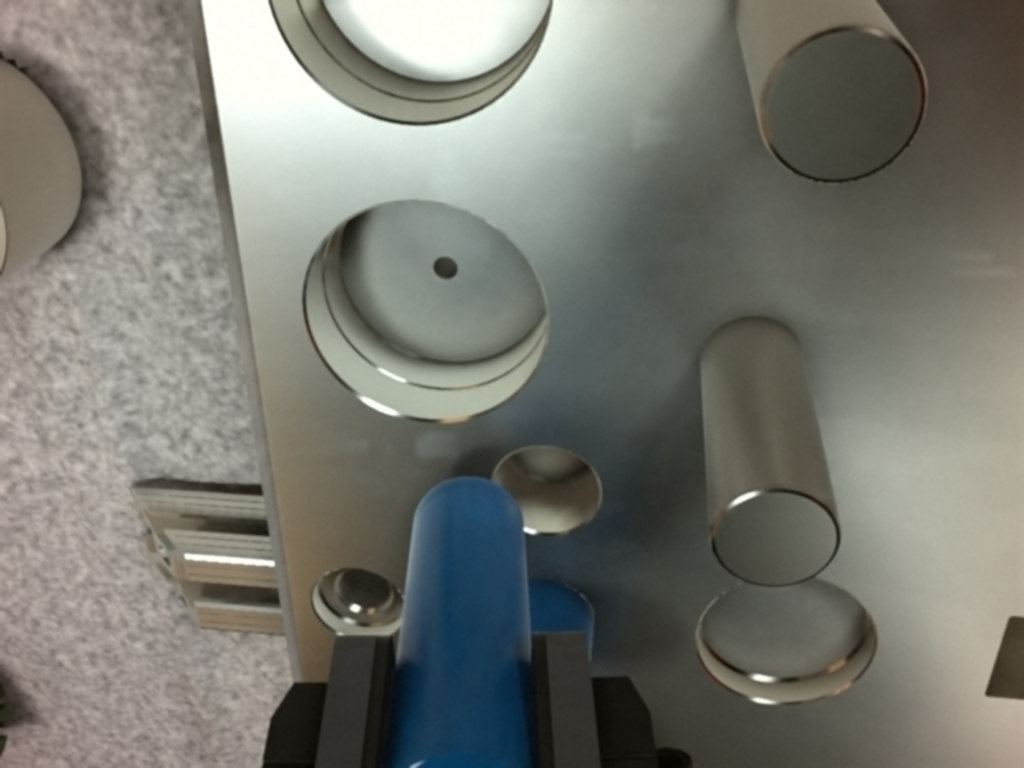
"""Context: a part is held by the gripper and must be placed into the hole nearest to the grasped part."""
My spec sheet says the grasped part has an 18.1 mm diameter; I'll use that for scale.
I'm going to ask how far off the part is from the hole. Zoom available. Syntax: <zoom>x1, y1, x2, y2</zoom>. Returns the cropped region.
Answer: <zoom>160, 228, 700, 768</zoom>
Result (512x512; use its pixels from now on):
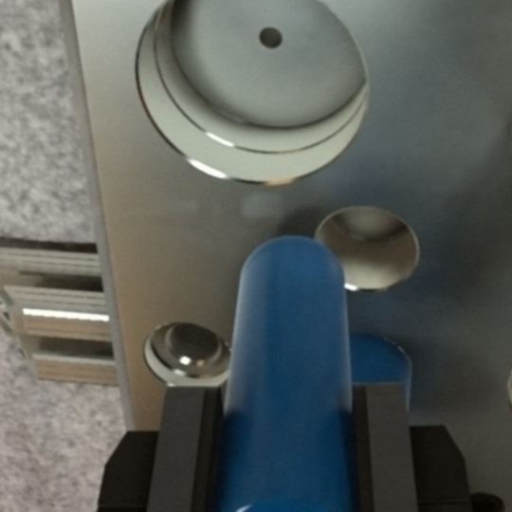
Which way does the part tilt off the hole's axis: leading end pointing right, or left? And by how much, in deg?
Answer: 7° left
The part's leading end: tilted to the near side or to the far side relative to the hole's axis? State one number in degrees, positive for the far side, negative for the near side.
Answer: 10
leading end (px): (292, 279)
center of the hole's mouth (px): (365, 249)
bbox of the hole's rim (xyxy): [316, 207, 416, 289]
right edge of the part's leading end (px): (343, 287)
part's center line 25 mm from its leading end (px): (290, 364)
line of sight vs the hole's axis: 37°
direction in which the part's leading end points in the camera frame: [-0.02, -0.39, 0.92]
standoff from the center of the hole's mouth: 10.5 mm
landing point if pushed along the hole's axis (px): (302, 243)
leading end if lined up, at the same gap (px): (359, 286)
